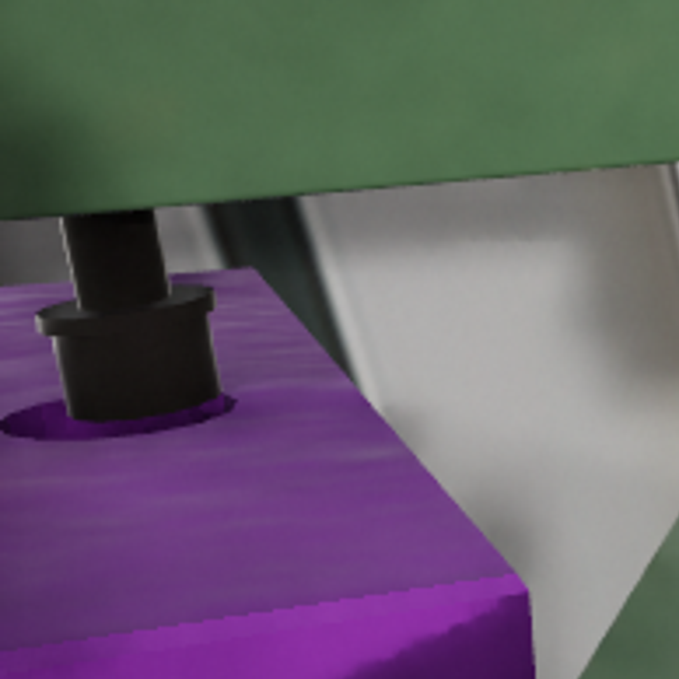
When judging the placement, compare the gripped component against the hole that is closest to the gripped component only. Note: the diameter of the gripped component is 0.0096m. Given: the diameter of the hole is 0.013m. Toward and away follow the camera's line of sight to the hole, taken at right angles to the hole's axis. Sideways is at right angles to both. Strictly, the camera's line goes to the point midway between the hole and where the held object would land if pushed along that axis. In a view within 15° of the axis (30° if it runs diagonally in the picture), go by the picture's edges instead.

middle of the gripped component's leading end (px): (146, 403)
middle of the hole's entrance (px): (119, 413)
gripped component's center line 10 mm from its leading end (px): (111, 231)
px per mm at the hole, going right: 18.8
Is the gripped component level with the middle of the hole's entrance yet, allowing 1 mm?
yes
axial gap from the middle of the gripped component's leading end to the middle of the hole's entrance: 0.5 mm
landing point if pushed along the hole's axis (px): (147, 411)
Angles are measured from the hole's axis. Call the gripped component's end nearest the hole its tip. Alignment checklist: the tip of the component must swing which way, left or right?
left
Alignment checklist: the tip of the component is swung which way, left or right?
right
